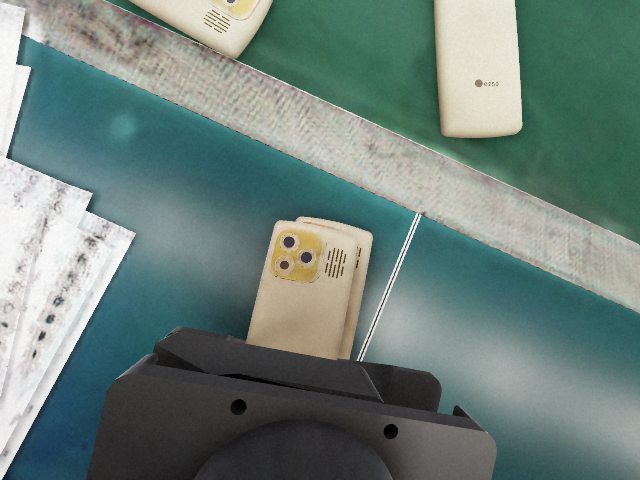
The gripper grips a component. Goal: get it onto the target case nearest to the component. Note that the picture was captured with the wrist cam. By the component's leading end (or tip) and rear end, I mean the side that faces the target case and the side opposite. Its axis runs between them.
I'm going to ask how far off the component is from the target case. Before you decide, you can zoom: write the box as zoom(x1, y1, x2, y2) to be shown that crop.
zoom(100, 110, 470, 480)
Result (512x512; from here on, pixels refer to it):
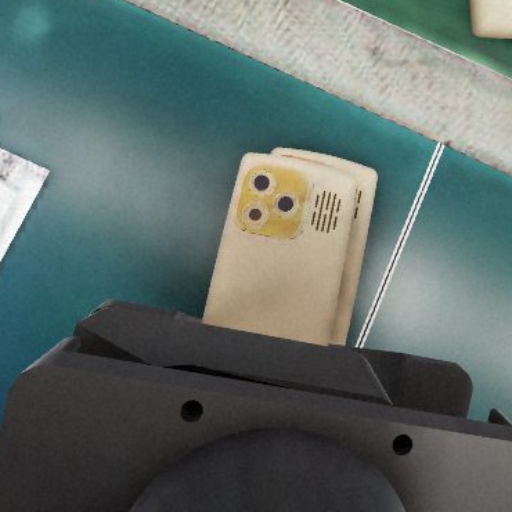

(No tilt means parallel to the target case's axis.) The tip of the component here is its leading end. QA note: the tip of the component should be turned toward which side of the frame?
Right

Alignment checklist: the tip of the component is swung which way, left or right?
left

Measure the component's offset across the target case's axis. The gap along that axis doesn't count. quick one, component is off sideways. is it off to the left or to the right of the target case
to the left

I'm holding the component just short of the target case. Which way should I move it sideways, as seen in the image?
Right.

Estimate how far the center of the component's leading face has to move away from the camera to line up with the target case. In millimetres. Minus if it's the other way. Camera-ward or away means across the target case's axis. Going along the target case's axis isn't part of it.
-5.3

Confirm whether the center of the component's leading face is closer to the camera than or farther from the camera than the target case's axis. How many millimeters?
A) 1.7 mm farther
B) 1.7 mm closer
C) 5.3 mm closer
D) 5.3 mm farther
D
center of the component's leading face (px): [269, 313]
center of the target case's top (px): [294, 300]
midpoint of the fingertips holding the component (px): [263, 347]
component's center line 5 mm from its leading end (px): [270, 316]
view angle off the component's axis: 17°
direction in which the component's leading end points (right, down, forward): [-0.11, 0.02, 0.99]
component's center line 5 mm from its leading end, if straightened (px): [269, 316]
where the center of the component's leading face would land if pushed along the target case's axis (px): [270, 310]
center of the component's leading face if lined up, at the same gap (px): [294, 302]
